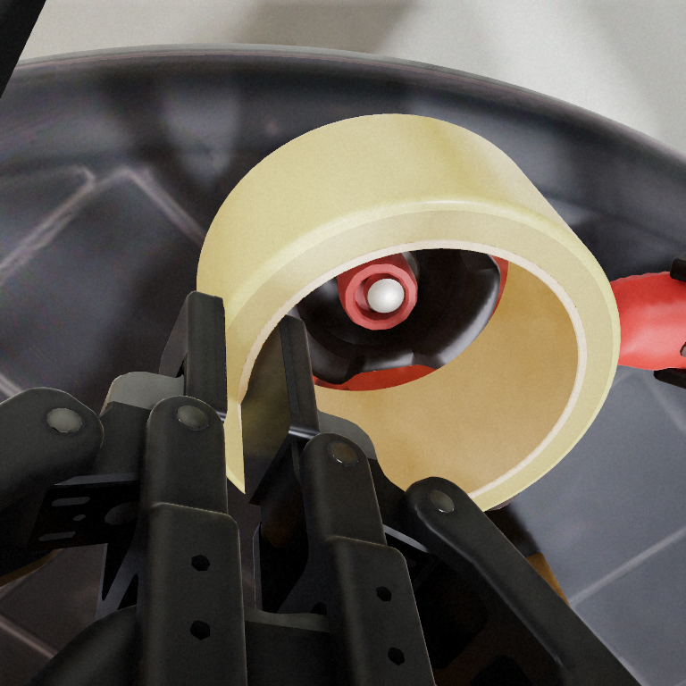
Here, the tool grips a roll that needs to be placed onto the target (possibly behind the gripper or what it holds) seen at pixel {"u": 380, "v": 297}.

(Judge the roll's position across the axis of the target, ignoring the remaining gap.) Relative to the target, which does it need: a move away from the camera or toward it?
away
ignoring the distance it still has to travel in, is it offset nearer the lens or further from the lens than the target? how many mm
nearer the lens, 10 mm
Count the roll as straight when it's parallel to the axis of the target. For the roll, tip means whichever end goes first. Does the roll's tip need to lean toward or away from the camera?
It needs to lean away from the camera.
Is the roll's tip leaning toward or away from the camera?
It's leaning toward the camera.
